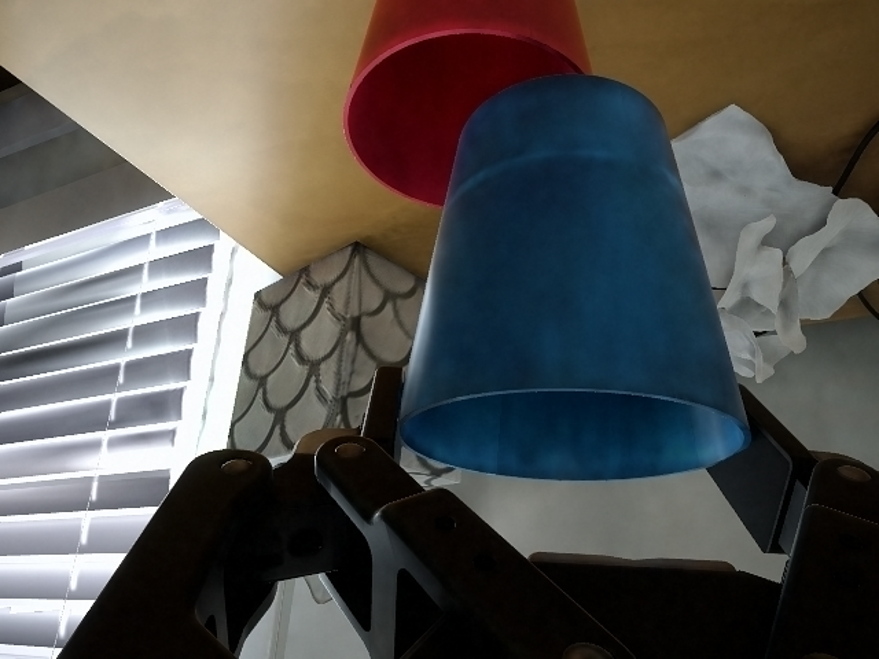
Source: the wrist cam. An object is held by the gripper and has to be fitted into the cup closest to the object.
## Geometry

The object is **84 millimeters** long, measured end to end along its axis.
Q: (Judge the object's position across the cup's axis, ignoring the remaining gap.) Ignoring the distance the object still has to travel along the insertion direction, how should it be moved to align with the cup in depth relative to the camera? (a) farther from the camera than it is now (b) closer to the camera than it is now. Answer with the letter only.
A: a
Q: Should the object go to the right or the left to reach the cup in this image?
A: The left
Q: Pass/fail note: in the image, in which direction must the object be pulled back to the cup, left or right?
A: Left
